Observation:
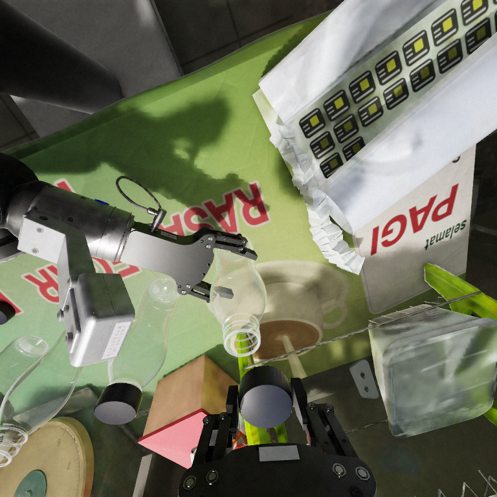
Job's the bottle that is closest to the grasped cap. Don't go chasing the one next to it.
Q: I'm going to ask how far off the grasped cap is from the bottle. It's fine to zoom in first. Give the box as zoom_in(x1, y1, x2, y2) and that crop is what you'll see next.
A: zoom_in(190, 300, 340, 450)
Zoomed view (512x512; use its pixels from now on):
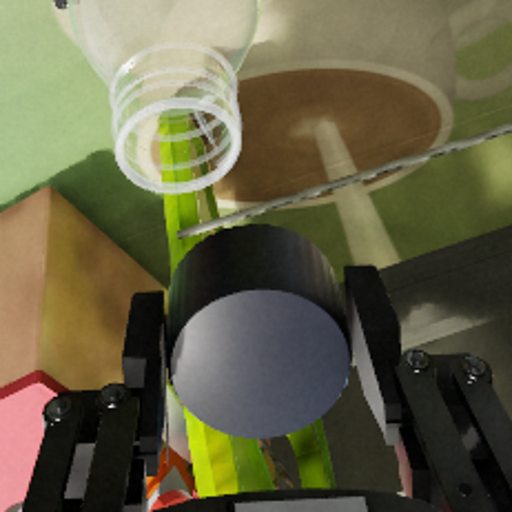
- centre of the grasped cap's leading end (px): x=253, y=297
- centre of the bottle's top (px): x=179, y=150
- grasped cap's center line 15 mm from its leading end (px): x=259, y=354
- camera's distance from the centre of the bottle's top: 21.8 cm
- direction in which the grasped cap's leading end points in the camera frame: [-0.02, -0.20, 0.98]
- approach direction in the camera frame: [-0.10, -0.42, 0.90]
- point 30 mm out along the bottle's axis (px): x=189, y=257

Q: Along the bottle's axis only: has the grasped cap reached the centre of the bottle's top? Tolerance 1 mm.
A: no
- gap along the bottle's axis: 30.9 mm
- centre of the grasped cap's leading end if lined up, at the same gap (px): x=189, y=261
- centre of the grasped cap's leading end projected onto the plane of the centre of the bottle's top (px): x=234, y=186
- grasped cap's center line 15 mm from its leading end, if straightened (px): x=264, y=365

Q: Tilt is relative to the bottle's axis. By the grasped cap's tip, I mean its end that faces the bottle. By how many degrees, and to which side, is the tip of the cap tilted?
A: 3° to the right

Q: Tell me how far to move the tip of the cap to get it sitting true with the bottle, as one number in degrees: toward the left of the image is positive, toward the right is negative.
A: 3°

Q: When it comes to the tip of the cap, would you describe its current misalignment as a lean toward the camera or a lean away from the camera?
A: Away

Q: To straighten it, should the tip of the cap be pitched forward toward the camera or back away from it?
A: The tip should be pitched forward toward the camera.

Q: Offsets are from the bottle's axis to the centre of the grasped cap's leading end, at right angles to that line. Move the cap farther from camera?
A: No
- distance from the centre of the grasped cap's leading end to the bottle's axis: 21.2 mm
